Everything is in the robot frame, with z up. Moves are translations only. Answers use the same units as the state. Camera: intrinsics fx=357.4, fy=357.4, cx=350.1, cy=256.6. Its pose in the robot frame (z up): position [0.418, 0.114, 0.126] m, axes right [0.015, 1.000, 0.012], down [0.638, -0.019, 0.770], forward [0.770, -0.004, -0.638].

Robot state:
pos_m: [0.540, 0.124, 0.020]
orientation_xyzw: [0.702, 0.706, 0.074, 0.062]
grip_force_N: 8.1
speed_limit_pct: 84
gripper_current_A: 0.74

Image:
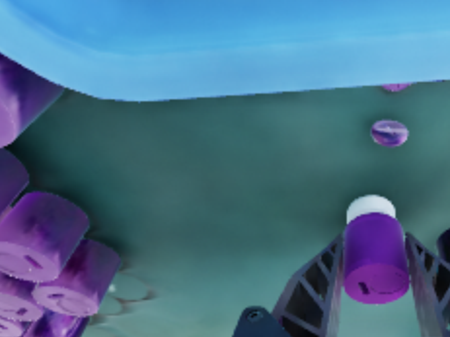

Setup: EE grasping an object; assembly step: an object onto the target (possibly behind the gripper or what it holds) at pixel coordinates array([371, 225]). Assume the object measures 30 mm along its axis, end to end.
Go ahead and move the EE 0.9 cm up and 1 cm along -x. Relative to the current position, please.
[-0.010, 0.000, 0.009]
